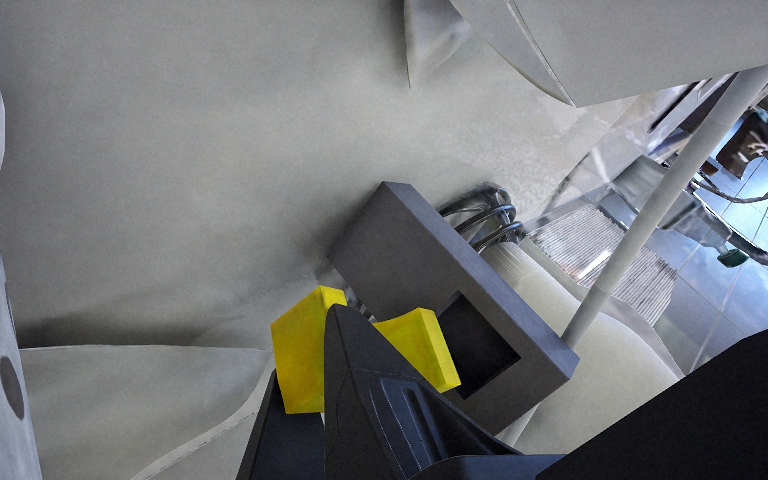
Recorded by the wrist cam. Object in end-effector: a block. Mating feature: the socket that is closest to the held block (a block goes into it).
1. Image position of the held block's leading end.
(421, 359)
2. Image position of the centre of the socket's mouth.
(462, 345)
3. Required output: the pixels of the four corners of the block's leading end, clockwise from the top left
(386, 339), (432, 308), (461, 383), (408, 411)
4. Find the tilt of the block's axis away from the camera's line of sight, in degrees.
38 degrees
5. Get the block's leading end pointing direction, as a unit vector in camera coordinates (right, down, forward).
[0.68, 0.25, 0.69]
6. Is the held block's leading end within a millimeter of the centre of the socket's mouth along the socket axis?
No
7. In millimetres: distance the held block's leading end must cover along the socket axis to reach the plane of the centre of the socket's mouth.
14.1 mm
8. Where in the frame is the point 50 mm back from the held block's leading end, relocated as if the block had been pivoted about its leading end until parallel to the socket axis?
(347, 406)
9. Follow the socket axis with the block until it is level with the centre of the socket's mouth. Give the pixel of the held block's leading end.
(435, 350)
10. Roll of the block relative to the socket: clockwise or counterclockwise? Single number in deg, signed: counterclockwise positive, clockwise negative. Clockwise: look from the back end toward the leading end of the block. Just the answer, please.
-11
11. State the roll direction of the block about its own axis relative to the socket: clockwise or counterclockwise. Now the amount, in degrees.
Clockwise, 11 degrees
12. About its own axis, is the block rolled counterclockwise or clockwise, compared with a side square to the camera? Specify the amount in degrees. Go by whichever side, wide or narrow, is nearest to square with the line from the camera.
Counterclockwise, 28 degrees
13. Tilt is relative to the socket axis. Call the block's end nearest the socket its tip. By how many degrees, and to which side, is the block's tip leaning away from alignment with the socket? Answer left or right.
12 degrees, right
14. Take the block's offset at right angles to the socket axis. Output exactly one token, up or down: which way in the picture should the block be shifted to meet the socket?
up
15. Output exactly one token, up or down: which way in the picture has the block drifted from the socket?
down
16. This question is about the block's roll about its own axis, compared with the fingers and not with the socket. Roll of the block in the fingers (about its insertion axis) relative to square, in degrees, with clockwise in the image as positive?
10°
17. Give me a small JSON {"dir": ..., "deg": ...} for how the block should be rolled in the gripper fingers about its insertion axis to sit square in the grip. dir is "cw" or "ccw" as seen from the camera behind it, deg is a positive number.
{"dir": "ccw", "deg": 10}
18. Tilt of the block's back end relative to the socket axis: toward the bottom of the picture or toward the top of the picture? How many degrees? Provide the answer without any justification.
Up, 17 degrees
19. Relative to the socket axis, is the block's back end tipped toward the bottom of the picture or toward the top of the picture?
Up
